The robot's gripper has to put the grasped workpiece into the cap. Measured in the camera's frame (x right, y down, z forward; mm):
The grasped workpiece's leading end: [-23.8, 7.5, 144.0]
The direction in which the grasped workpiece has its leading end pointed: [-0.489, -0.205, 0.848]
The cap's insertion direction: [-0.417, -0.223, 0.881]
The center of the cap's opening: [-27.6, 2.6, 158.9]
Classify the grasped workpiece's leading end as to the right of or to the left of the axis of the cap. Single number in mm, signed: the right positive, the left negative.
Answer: -3

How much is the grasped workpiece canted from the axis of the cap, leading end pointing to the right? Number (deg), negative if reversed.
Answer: -5

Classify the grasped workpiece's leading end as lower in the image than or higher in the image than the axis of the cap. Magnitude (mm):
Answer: 1 mm lower

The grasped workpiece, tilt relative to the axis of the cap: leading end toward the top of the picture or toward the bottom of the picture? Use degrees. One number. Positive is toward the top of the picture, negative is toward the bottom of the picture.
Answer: -1
